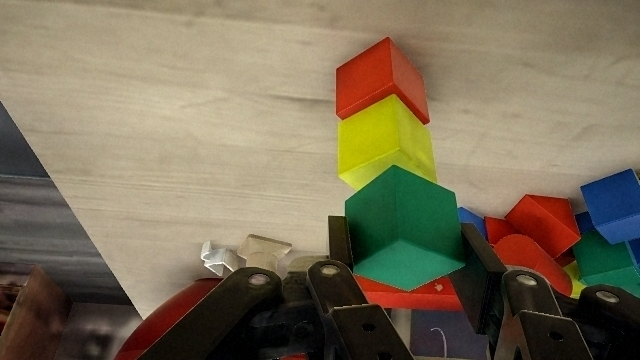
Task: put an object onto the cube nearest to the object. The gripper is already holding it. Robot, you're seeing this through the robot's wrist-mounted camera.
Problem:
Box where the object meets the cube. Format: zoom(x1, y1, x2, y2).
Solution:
zoom(300, 70, 560, 330)
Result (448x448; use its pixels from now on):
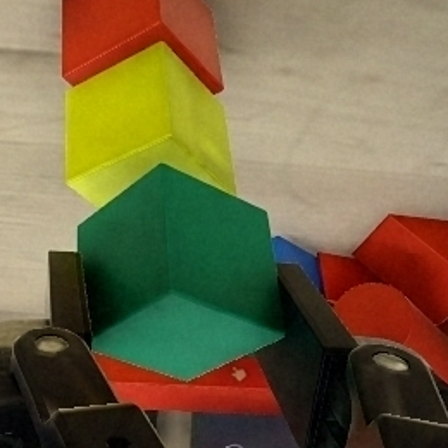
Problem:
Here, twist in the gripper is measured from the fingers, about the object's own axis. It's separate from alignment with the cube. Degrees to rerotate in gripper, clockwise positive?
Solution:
-30.7°
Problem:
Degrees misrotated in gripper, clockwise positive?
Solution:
+30.7°
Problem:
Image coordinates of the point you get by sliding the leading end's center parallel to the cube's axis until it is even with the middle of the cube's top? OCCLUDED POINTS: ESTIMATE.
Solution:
(166, 175)
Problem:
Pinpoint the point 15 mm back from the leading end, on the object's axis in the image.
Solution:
(174, 278)
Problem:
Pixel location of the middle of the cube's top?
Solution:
(152, 192)
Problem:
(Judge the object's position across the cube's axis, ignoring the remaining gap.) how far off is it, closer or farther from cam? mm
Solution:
closer, 6.3 mm
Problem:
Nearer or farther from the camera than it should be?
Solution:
nearer
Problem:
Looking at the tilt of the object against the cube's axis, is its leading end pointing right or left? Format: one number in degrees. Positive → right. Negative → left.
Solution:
0.2
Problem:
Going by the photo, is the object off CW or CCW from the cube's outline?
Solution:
It's off 17.4° CCW.
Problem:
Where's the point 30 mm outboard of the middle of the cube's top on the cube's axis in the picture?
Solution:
(160, 308)
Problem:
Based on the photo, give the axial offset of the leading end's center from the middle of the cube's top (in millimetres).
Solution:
11.5
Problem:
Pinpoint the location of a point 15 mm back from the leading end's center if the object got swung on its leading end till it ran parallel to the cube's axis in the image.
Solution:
(175, 278)
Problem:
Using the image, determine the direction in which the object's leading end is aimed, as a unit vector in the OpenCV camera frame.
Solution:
[0.03, -0.81, 0.59]
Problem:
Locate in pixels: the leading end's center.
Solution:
(169, 217)
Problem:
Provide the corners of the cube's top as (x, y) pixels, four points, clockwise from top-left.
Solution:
(63, 183), (171, 135), (239, 200), (136, 239)
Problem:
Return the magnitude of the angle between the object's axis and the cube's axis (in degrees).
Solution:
0.5
